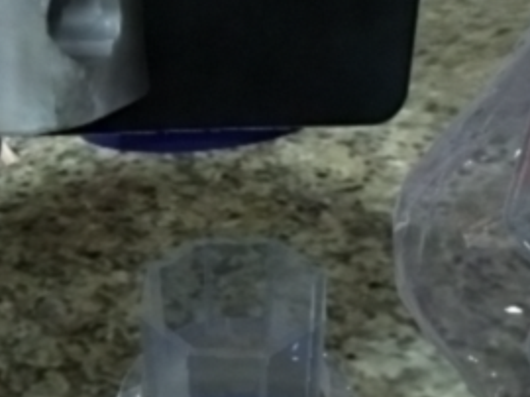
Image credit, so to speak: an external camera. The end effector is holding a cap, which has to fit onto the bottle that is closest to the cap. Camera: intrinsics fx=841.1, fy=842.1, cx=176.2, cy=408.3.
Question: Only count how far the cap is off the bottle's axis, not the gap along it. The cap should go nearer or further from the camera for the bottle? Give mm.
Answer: Nearer, 10 mm.
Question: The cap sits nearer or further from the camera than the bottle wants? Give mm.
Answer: Further, 10 mm.
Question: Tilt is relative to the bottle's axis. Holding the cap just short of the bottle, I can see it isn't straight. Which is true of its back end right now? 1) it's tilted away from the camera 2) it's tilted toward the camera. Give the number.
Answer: 1
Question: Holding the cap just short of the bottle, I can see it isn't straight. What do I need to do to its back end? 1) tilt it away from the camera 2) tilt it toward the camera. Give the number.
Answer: 2
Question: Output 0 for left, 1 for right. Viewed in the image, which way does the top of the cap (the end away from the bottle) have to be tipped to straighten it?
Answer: 1
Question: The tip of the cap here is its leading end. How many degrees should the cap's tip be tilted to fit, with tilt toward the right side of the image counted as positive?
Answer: -2°
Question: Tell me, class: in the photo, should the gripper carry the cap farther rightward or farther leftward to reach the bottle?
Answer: It should carry it farther rightward.
